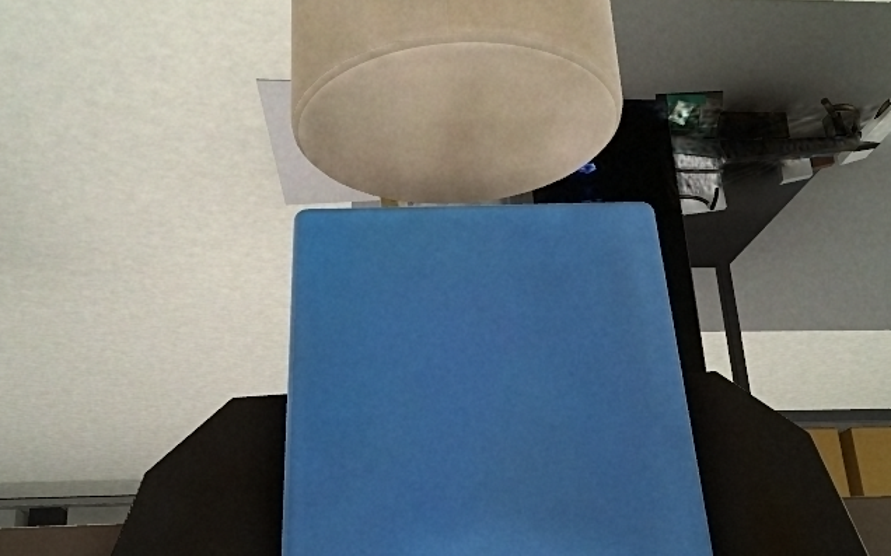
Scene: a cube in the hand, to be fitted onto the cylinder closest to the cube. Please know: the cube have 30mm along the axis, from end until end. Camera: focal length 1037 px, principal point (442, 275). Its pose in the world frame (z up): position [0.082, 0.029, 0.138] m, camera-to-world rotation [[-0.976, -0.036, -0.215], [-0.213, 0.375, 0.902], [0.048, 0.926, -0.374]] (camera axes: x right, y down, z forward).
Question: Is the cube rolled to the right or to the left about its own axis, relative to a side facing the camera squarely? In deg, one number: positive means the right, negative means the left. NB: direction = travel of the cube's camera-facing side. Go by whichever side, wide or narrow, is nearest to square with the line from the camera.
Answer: 4.2
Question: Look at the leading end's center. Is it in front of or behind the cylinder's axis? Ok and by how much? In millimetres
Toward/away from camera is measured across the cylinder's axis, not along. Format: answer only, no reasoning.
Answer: behind, 2 mm
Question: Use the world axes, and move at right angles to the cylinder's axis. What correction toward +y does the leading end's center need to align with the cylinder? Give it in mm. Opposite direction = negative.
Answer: -2
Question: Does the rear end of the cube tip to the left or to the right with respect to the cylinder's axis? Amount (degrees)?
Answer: 0.0°
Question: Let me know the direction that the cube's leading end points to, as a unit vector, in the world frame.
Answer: [-0.04, 0.13, -0.99]
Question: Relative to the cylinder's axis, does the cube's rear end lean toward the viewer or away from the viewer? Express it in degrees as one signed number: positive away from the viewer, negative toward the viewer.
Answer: -8.0
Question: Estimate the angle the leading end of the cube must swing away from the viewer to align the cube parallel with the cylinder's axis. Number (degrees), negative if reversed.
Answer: -8.0
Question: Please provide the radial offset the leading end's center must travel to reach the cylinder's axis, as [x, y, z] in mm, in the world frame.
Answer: [0.4, -1.7, 0.0]
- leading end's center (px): (466, 293)
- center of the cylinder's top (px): (457, 136)
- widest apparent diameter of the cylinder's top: 334 px
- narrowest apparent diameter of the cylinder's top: 166 px
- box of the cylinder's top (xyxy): [291, 40, 624, 208]
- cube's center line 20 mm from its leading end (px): (480, 522)
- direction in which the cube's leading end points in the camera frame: [-0.04, -0.87, 0.50]
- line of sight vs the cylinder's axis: 60.4°
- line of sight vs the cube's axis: 61.1°
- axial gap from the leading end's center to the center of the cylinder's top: 15 mm
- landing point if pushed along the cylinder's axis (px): (457, 145)
